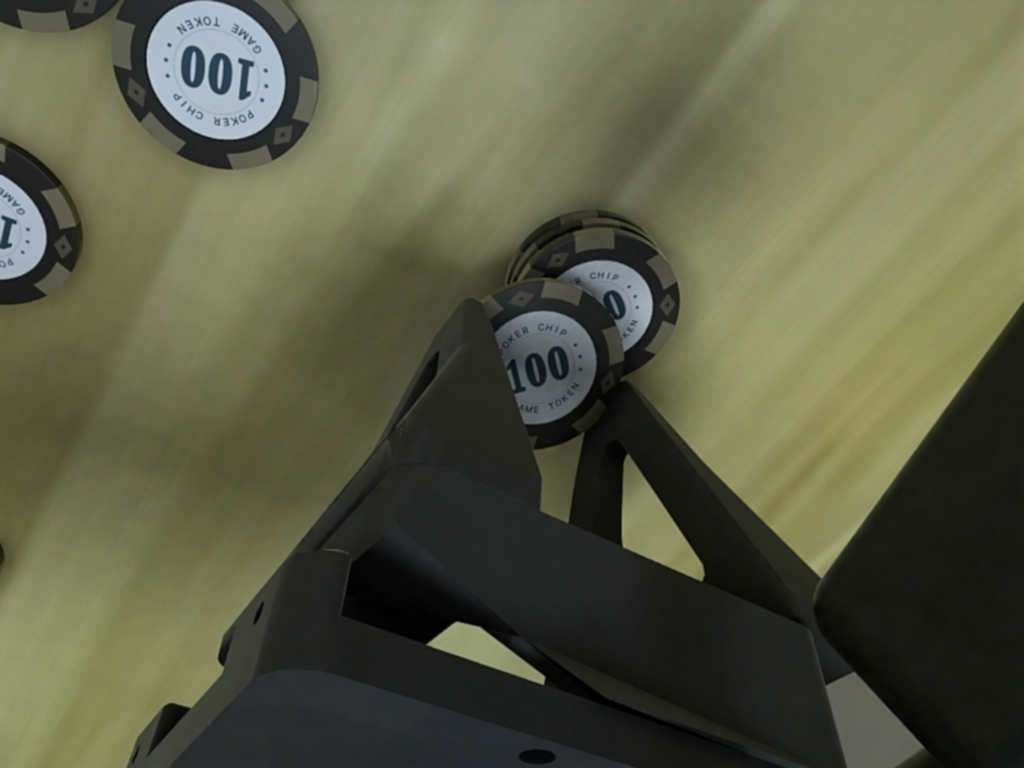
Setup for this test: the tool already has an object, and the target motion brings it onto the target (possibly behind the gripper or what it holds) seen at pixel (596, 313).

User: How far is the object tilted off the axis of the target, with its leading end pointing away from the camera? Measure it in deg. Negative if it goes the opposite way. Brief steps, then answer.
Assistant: Leading end at [535, 364]
10 mm back along its center line: [546, 380]
If it were straight, that would be at [540, 388]
The difference has a component of 6.0 px nearer to the camera
At about 3.82 px/mm, that's 6.0 / 3.82 = 1.6 mm
Its back end leans asin(1.6 / 10) = 9° that way, so its leading end points further from the camera
Answer: +9
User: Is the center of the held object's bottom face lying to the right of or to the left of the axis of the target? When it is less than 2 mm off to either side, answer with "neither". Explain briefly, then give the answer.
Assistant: Leading end at [535, 364], target at [596, 313]
Gap along the axis ≈ 11.6 mm
Pushed straight on, it lands at [529, 338]
Its miss has a component of 71.1 px to the left
Scale that way ≈ 4.23 px/mm
Offset = 71.1 / 4.23 = 16.8 mm
Answer: left
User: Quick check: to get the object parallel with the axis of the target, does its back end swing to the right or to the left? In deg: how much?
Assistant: 10° left
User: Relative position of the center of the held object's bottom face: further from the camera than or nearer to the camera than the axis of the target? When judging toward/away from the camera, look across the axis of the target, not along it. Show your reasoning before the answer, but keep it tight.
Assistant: Leading end at [535, 364], target at [596, 313]
Gap along the axis ≈ 11.6 mm
Pushed straight on, it lands at [529, 338]
Its miss has a component of 5.5 px further from the camera
Scale that way ≈ 3.63 px/mm
Offset = 5.5 / 3.63 = 1.5 mm
Answer: further
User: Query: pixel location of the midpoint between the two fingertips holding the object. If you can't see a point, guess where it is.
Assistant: [538, 359]
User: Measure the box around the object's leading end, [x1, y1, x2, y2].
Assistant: [447, 277, 619, 444]
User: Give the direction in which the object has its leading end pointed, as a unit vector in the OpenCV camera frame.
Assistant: [-0.22, -0.36, 0.91]
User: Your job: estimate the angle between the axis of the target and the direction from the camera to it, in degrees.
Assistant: 31
